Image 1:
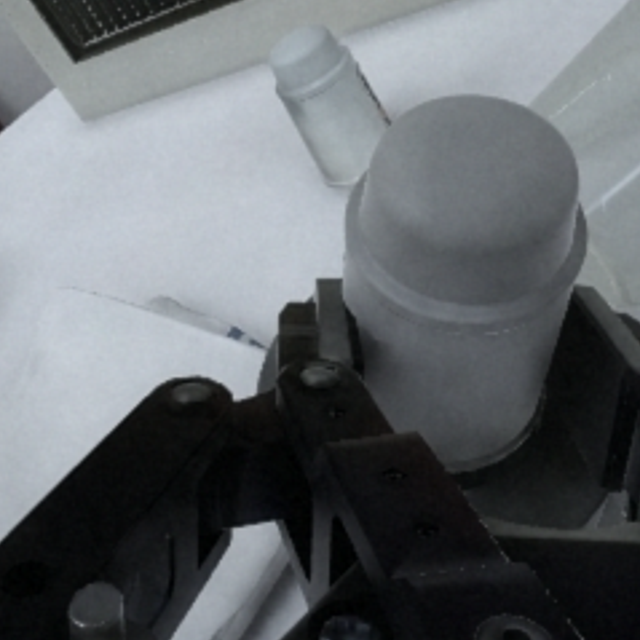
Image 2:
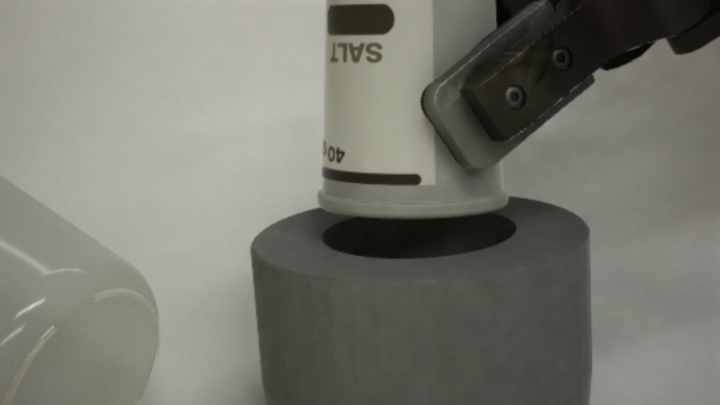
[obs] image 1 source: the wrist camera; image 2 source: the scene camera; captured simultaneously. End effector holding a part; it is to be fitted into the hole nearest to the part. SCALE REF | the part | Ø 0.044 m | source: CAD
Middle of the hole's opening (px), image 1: [432, 393]
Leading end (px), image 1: [435, 374]
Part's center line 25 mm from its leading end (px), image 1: [447, 314]
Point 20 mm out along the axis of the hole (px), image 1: [434, 341]
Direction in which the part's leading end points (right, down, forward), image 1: [0.09, 0.57, 0.82]
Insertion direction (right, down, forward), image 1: [0.15, 0.64, 0.75]
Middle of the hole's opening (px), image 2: [418, 231]
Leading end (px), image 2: [412, 205]
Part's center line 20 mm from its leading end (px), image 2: [412, 119]
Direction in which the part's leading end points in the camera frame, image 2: [0.00, 0.99, 0.14]
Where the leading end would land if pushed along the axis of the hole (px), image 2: [413, 231]
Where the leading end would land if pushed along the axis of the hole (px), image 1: [435, 389]
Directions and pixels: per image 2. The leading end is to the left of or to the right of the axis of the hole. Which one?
Left
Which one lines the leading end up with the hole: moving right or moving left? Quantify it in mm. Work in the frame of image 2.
1.1 mm right
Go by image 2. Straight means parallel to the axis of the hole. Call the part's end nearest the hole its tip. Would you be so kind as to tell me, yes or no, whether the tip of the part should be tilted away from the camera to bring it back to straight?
Yes
